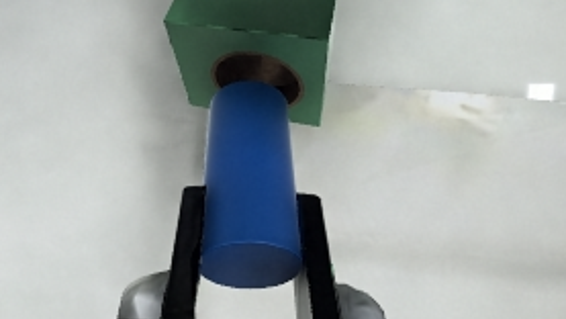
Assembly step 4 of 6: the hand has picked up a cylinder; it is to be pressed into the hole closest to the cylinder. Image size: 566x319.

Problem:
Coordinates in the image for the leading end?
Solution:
[248, 108]
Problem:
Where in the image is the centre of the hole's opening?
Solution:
[256, 83]
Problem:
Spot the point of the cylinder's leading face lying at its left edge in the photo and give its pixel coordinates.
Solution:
[210, 102]
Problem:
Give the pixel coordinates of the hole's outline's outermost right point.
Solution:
[298, 95]
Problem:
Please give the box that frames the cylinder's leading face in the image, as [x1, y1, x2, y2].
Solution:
[209, 80, 287, 133]
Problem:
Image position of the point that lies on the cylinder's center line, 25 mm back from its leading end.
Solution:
[248, 162]
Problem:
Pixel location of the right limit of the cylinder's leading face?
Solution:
[286, 113]
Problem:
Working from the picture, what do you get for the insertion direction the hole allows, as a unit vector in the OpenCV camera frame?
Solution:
[0.28, -0.76, 0.59]
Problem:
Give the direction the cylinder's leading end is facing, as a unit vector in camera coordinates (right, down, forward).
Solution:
[0.05, -0.66, 0.75]
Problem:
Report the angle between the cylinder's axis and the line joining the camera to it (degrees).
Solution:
46
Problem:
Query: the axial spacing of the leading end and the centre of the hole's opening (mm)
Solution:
9.7
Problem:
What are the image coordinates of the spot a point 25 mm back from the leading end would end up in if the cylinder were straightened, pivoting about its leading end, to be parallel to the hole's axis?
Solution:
[231, 166]
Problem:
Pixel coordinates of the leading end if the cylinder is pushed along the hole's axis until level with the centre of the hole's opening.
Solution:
[254, 88]
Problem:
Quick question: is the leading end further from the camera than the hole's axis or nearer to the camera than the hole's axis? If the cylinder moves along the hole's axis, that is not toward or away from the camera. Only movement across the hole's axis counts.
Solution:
further
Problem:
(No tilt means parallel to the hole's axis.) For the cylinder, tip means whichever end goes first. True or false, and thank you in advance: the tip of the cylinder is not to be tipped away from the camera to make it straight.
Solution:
True
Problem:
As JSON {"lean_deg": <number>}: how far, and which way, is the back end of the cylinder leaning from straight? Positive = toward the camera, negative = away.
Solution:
{"lean_deg": 12}
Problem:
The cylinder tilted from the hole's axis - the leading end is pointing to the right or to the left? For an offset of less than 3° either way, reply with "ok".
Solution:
left
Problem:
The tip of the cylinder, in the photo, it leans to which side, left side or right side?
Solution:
left
